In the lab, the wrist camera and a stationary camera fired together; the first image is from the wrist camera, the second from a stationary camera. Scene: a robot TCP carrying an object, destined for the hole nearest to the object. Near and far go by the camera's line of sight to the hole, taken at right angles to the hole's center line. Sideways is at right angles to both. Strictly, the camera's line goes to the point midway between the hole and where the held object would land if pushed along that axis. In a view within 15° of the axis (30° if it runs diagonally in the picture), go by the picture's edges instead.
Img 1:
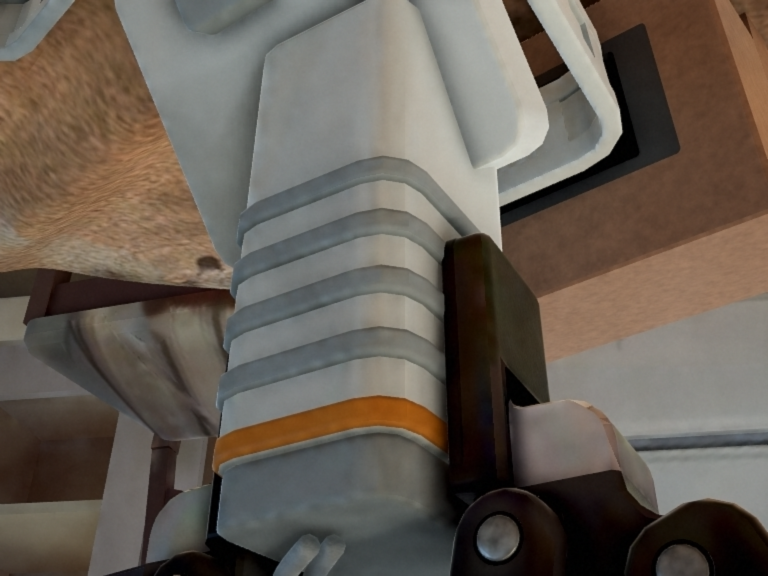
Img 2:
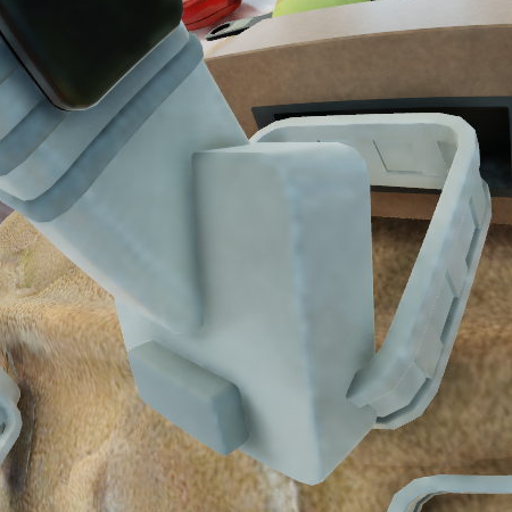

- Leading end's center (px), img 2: (373, 146)
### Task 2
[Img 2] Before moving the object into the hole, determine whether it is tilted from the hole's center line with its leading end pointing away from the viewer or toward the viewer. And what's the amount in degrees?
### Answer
Toward, 12.0 deg
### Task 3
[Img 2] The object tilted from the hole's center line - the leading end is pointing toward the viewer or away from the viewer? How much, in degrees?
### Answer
Toward, 12.0 deg
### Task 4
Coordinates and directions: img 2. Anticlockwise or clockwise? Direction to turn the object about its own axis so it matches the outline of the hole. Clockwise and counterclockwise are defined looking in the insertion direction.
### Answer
Clockwise
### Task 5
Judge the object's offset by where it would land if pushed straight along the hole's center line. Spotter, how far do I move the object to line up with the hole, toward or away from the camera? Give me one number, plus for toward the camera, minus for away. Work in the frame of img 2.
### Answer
-2.1 mm
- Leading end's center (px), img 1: (479, 172)
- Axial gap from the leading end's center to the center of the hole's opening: 5.2 mm
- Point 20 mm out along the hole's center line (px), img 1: (436, 137)
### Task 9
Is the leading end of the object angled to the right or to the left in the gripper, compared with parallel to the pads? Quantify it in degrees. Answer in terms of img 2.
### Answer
Left, 2.2 deg
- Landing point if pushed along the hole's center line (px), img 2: (378, 137)
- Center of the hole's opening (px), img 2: (387, 148)
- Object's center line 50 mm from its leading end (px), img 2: (299, 286)
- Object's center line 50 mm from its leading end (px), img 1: (368, 37)
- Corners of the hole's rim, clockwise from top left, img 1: (353, 179), (612, 50), (640, 155), (364, 273)
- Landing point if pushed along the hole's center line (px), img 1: (490, 179)
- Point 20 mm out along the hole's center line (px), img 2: (366, 186)
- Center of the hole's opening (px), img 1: (480, 168)
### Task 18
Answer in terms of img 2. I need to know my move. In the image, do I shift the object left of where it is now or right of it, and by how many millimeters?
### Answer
Right of it, 4.1 mm
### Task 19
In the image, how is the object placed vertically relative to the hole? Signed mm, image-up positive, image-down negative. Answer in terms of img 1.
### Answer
-0.9 mm
